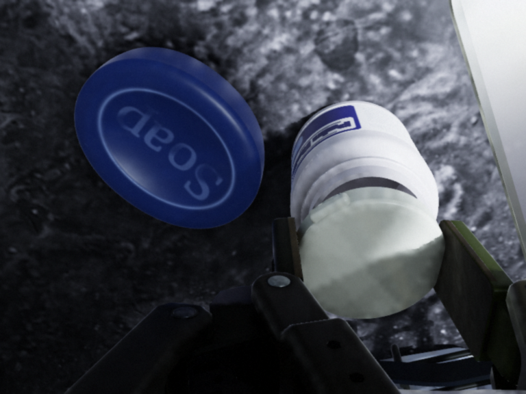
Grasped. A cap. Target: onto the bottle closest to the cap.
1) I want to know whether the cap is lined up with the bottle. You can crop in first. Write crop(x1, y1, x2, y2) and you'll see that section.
crop(240, 80, 480, 320)
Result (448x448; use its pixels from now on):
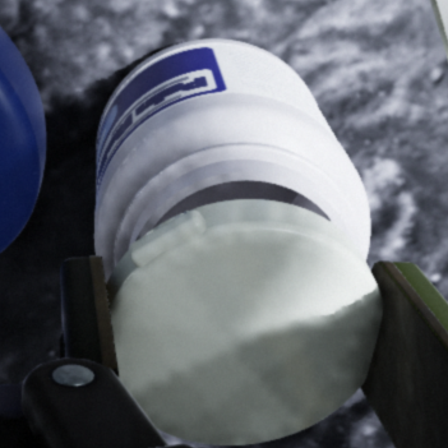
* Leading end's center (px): (235, 314)
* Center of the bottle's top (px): (241, 277)
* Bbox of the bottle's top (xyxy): [127, 172, 356, 373]
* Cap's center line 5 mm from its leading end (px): (240, 333)
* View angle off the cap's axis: 39°
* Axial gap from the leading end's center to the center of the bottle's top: 7 mm
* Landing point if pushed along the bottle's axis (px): (230, 292)
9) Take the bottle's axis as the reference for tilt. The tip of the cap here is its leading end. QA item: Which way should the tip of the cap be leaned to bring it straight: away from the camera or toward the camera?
The tip should be leaned 9° away from the camera.
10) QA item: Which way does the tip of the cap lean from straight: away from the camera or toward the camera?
The tip leans 9° toward the camera.
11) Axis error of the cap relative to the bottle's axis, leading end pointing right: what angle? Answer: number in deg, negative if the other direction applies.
-1
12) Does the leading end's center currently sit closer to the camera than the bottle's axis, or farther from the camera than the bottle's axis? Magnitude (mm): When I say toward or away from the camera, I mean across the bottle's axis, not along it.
Farther, 2 mm
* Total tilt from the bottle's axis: 9°
